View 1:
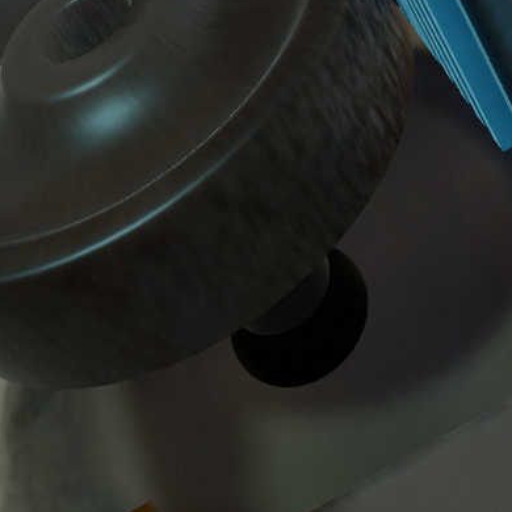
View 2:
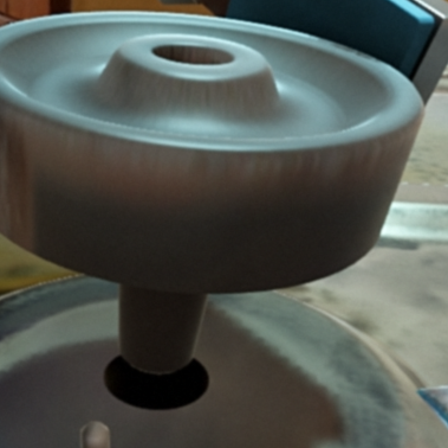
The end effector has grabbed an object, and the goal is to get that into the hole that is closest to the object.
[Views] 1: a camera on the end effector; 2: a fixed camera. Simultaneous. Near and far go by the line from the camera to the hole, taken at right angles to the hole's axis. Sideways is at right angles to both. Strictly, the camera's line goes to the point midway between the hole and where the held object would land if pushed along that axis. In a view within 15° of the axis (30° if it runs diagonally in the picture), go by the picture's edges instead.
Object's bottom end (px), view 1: (283, 289)
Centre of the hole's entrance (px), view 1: (297, 311)
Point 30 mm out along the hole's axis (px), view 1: (209, 204)
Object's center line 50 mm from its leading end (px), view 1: (98, 46)
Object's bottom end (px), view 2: (155, 351)
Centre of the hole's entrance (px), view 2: (156, 376)
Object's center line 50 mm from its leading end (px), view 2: (189, 80)
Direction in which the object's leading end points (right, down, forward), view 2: [-0.07, 0.77, 0.64]
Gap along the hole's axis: 0.0063 m
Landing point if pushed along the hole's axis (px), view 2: (154, 377)
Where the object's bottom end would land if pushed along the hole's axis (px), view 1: (300, 309)

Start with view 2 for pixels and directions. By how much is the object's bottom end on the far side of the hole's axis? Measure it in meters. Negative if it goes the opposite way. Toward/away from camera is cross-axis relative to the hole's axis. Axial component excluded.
-0.0004

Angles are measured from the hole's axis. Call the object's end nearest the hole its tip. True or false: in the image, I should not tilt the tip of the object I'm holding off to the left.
True

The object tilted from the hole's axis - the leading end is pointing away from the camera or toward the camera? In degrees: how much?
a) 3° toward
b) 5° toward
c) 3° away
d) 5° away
d

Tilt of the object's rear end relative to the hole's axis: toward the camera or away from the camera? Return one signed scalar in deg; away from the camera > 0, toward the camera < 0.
-5

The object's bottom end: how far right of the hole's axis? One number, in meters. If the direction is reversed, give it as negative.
-0.0003

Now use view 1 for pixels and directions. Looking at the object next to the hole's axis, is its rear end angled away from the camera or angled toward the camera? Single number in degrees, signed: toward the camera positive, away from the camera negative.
-6
